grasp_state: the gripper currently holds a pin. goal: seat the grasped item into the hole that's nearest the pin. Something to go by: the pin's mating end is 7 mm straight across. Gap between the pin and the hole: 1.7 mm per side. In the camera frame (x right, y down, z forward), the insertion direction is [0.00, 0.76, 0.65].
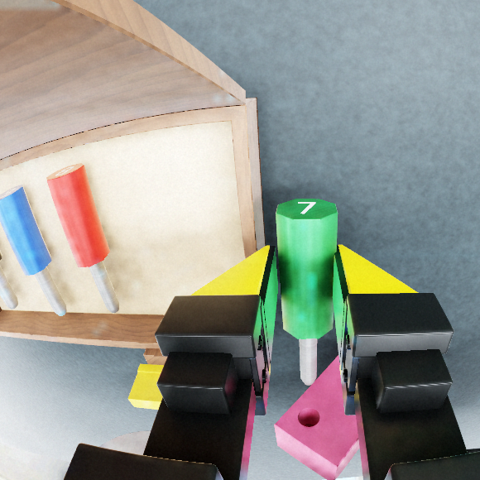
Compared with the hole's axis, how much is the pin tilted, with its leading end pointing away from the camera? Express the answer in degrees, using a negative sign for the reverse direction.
-4

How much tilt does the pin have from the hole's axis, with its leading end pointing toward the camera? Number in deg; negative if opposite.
4

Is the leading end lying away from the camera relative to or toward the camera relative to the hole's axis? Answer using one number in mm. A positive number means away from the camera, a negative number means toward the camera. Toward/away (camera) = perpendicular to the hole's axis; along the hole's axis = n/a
9

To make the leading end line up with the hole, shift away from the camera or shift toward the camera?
toward

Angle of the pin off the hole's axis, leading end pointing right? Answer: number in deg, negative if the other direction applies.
1

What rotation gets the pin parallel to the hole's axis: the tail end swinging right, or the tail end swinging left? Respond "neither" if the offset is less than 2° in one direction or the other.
neither
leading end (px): [308, 382]
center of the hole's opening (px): [308, 417]
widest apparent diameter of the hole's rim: 22 px
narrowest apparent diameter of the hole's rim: 19 px
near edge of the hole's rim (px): [308, 427]
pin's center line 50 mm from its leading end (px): [307, 289]
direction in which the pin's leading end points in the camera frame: [0.02, 0.81, 0.59]
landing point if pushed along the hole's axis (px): [308, 401]
